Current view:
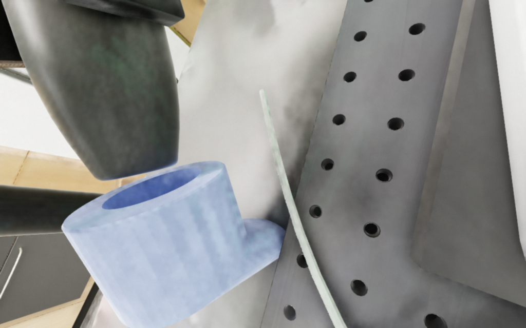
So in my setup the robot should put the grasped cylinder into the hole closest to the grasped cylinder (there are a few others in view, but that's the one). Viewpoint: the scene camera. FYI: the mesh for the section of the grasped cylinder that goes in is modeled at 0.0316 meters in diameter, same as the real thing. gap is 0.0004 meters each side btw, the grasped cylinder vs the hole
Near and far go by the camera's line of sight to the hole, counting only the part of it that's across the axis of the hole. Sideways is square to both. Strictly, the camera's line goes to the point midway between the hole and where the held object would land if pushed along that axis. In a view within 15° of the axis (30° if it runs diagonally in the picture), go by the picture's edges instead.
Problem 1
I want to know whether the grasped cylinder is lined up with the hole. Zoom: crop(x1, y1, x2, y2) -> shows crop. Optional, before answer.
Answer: crop(0, 0, 320, 320)
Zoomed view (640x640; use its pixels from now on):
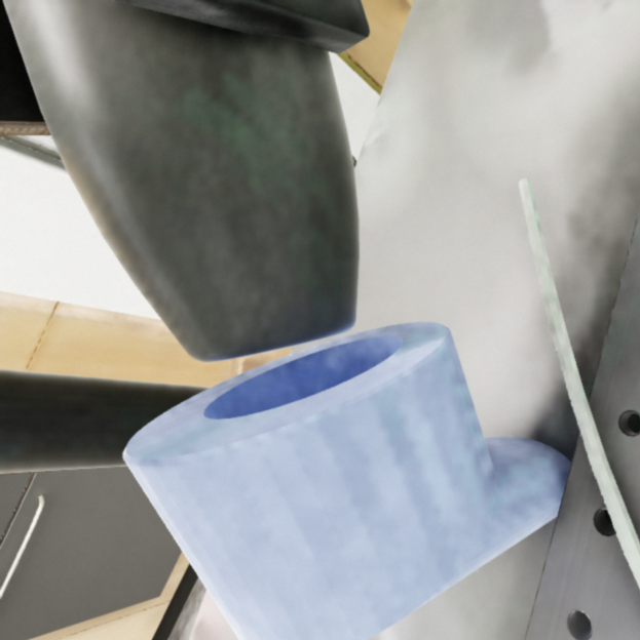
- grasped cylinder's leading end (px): [283, 345]
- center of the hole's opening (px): [313, 369]
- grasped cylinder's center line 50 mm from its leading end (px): [200, 52]
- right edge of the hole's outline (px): [399, 337]
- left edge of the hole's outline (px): [204, 410]
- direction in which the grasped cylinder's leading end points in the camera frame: [0.19, 0.97, 0.13]
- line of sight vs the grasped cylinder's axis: 88 degrees
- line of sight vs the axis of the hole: 78 degrees
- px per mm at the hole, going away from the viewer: 1.2
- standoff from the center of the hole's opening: 5.4 mm
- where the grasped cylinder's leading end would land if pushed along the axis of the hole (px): [295, 372]
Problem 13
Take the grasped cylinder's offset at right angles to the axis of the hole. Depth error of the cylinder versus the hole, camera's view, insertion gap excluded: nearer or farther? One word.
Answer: farther
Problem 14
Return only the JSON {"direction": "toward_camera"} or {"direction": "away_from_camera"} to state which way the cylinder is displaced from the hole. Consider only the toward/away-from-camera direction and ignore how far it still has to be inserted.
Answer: {"direction": "away_from_camera"}
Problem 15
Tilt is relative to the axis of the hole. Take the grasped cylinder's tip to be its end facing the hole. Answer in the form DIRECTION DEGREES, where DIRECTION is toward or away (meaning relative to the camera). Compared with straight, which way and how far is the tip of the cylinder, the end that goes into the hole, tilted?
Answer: toward 6
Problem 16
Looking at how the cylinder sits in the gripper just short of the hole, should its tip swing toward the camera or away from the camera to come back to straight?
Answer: Its tip should swing 6° away from the camera.
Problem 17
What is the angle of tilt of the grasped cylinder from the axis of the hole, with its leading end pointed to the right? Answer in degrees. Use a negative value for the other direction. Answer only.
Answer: -7
